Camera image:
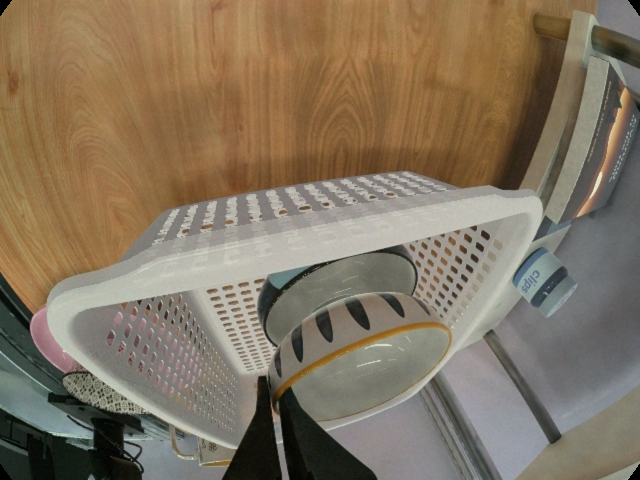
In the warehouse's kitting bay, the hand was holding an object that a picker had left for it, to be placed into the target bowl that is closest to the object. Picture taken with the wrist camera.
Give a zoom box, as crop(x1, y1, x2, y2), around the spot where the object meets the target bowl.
crop(180, 190, 460, 470)
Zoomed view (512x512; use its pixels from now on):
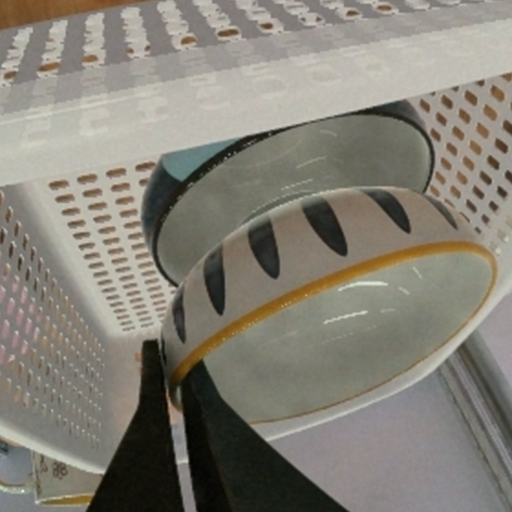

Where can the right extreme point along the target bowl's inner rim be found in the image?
(431, 162)

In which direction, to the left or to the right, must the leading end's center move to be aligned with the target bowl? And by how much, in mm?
right, 6.0 mm

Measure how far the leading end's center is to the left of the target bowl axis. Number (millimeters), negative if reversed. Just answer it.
6.0

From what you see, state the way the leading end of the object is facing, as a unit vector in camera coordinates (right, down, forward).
[-0.28, -0.56, 0.78]

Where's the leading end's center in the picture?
(291, 237)

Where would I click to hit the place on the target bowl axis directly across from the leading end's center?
(306, 230)

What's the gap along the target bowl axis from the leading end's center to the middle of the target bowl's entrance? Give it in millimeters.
3.2 mm

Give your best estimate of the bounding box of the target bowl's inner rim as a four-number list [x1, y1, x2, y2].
[159, 116, 431, 298]

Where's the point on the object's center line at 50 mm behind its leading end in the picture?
(343, 352)

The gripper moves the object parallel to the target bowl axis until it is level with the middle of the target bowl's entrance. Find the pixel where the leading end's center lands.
(288, 230)

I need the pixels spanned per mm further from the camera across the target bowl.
1.3

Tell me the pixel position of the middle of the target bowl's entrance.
(303, 224)

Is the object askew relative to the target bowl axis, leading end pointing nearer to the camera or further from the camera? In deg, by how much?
further, 4°

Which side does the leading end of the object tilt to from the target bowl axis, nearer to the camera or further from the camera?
further
